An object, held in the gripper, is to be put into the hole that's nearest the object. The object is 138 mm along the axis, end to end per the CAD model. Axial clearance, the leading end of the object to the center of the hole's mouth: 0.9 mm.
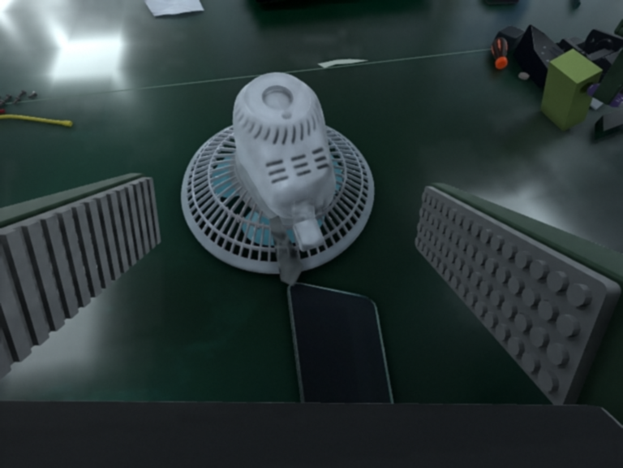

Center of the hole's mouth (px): (586, 87)
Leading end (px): (590, 87)
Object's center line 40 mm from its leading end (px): (617, 100)
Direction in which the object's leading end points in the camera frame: [-0.26, -0.71, 0.66]
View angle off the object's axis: 57°
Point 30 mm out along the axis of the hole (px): (602, 101)
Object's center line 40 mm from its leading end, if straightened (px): (613, 105)
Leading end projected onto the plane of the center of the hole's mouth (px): (590, 87)

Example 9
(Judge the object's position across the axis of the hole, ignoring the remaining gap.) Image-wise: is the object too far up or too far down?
Too far up

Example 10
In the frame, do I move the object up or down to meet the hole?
down

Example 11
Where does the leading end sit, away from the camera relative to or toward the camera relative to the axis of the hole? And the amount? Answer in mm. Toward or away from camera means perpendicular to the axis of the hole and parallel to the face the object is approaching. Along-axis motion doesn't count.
Unclear from this view: somewhere between 5.0 mm away and 17.0 mm away. A closer look or another angle would help.

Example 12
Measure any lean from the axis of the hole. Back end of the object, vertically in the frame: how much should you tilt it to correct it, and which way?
8°, down

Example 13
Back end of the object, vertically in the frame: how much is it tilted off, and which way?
8°, up
